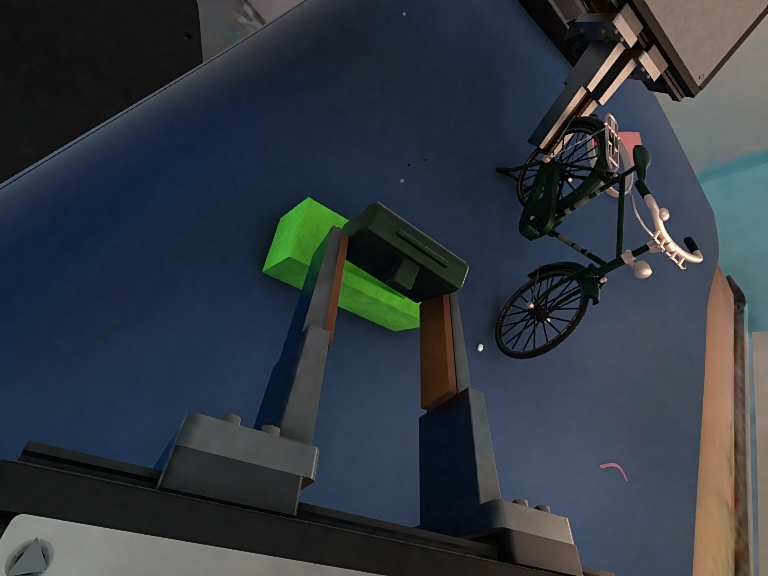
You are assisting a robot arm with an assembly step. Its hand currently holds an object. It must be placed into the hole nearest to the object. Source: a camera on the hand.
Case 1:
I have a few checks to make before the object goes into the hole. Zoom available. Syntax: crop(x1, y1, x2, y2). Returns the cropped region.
crop(180, 90, 510, 420)
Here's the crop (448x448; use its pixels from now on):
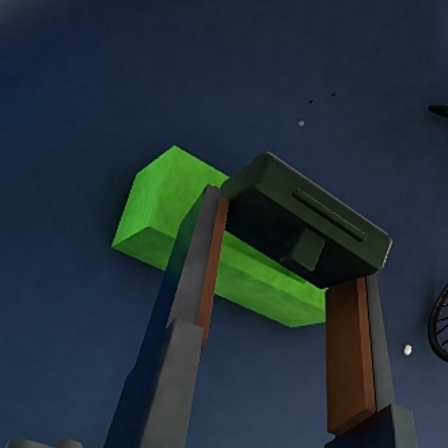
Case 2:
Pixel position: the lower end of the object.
(273, 237)
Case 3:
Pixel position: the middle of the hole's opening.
(260, 236)
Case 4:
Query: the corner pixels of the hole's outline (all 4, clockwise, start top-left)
(210, 183), (314, 241), (305, 285), (196, 230)
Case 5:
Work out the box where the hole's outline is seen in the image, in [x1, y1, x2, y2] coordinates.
[196, 183, 314, 285]
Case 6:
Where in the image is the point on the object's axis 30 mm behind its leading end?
(327, 210)
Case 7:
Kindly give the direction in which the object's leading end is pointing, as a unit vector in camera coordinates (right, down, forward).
[-0.45, 0.17, 0.87]
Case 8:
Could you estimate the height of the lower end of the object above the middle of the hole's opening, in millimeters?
22.8 mm
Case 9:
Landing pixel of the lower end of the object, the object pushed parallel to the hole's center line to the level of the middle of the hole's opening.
(232, 253)
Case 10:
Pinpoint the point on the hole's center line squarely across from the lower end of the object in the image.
(302, 219)
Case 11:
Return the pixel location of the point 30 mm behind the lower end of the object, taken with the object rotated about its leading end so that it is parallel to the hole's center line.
(344, 210)
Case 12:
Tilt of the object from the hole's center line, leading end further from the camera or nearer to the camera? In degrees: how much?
further, 10 degrees
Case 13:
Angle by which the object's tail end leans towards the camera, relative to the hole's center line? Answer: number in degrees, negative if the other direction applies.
10
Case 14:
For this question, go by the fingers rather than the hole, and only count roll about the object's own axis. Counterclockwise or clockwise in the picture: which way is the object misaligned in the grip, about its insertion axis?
clockwise
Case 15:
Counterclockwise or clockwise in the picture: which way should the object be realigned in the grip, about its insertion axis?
counterclockwise
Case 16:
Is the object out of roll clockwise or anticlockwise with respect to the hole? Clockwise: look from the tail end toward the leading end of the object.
clockwise
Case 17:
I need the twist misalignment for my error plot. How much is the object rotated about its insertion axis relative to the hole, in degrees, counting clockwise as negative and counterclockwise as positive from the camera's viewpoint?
-9°
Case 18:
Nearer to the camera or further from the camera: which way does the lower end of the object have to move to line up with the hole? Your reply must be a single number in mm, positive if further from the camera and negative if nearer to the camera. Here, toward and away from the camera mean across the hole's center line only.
13.5
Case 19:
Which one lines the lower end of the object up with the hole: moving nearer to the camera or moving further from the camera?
further
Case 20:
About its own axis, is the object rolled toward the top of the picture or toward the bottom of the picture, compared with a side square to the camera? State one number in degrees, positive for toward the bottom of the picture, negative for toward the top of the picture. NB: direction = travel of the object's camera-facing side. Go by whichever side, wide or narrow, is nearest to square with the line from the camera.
35
